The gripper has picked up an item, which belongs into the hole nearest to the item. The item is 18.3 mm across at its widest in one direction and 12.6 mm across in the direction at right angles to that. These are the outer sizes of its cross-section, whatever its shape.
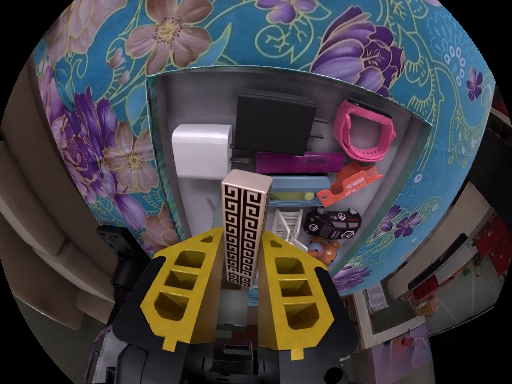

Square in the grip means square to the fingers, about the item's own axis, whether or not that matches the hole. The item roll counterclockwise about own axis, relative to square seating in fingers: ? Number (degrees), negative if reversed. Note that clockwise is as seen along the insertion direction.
-16
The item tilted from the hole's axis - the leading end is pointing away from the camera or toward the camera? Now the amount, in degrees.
5° toward
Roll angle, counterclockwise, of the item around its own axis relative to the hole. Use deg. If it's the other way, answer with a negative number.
-15
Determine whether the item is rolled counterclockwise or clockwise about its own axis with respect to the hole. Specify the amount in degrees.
15° clockwise
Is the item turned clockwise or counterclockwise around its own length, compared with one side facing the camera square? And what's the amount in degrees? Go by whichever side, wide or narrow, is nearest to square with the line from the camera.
17° clockwise
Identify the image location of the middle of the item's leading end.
(241, 278)
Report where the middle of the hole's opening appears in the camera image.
(226, 279)
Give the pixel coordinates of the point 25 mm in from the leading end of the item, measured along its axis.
(242, 258)
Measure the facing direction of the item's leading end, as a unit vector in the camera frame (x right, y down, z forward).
[-0.08, 0.82, 0.57]
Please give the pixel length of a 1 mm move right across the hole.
1.4
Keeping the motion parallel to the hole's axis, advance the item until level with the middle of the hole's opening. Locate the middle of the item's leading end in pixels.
(241, 278)
